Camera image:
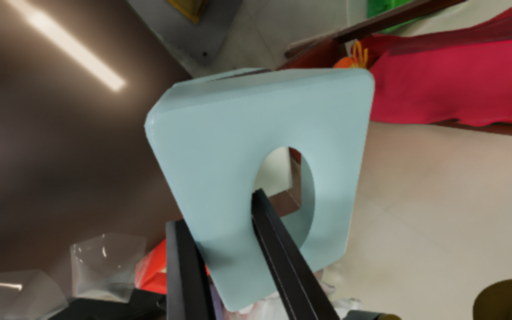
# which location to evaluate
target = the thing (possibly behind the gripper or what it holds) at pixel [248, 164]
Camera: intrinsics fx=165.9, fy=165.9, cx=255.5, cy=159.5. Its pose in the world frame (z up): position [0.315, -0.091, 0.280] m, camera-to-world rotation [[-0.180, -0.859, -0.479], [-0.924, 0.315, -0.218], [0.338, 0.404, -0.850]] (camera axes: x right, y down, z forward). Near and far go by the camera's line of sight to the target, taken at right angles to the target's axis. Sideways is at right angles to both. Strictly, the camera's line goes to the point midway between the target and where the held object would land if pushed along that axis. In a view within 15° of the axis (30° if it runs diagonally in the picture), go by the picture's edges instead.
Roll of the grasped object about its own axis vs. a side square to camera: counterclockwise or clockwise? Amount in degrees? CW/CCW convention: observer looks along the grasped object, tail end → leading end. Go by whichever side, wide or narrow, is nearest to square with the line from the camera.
Clockwise, 23°
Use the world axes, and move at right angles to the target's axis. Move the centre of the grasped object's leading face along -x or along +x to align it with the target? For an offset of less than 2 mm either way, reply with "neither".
+x
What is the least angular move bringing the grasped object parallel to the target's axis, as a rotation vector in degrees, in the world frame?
[0, -1, 0]
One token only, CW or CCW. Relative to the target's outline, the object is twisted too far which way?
CW
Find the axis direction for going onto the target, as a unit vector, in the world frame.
[0.00, 0.00, -1.00]
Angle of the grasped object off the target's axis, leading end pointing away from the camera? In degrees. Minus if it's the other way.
1
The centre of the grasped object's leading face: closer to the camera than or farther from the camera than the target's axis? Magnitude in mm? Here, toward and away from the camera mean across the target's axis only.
Farther, 4.6 mm
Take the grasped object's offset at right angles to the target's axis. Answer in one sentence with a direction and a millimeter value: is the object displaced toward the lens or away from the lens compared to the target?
It is displaced 4.6 mm away from the lens.
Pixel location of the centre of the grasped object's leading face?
(252, 168)
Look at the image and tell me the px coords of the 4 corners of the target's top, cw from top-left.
(177, 128), (284, 98), (293, 187), (217, 218)
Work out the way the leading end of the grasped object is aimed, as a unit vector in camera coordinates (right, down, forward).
[-0.34, -0.39, 0.86]
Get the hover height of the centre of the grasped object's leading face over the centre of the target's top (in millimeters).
3.8 mm
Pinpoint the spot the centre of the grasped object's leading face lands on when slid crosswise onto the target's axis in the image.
(249, 165)
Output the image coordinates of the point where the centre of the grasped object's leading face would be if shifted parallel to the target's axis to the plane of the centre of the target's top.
(251, 166)
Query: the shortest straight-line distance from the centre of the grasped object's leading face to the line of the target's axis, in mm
4.8 mm
